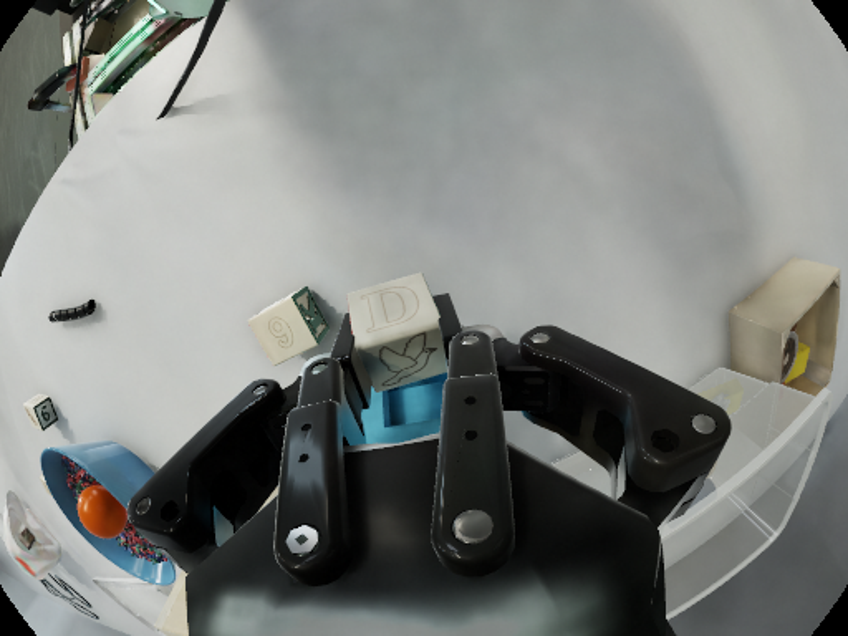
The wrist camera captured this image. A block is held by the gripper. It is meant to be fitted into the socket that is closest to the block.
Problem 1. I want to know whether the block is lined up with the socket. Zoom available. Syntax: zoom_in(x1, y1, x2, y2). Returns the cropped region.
zoom_in(300, 260, 530, 490)
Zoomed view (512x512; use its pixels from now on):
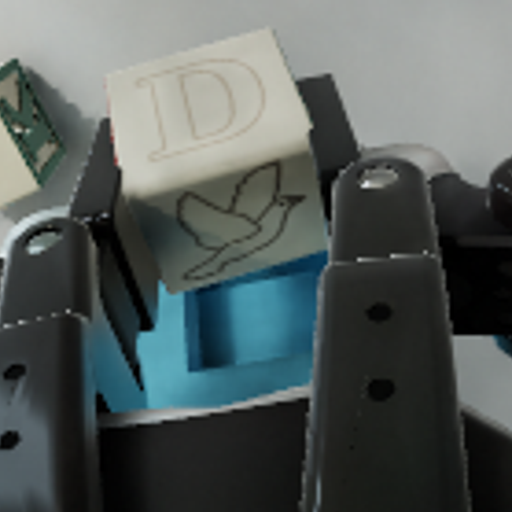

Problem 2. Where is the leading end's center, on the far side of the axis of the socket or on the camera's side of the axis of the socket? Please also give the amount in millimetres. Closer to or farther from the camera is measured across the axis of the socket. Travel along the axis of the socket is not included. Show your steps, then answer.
Leading end at (235, 213), socket at (258, 297)
Gap along the axis ≈ 22.4 mm
Pushed straight in, it lands at (257, 285)
Its miss has a component of 12.2 px away from the camera
Scale that way ≈ 3.73 px/mm
Offset = 12.2 / 3.73 = 3.3 mm
Final answer: 3.3 mm to the far side

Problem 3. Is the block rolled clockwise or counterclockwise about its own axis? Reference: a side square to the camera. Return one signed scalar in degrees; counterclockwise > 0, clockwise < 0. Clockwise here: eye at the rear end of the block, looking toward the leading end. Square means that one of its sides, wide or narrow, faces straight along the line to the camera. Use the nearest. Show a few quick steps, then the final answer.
Across its leading end, its midline runs from (157, 235) to (313, 190)
Square to the camera, that would run from (157, 236) to (312, 189)
So it's rolled about 1° clockwise
Final answer: -1

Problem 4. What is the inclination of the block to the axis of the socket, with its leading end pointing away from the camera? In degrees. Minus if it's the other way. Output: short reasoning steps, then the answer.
If it were straight, the block would be seen about 45° from end-on
It's seen about 38° from end-on
Its rear end leans 45 - 38 = 7° towards the camera, so its leading end points away from the camera
Final answer: +7

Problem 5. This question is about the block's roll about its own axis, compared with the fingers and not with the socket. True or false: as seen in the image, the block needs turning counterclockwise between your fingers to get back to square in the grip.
False

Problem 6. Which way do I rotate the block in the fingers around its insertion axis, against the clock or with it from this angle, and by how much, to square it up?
With the clock, 8°

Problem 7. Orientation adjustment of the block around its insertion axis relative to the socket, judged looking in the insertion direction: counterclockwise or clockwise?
clockwise

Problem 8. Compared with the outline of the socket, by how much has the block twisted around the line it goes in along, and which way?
Anticlockwise, 7°.
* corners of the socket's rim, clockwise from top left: (181, 256), (322, 228), (348, 343), (187, 373)
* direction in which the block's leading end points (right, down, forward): [0.14, 0.68, 0.72]
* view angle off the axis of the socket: 38°
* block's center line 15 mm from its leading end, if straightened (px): (217, 155)
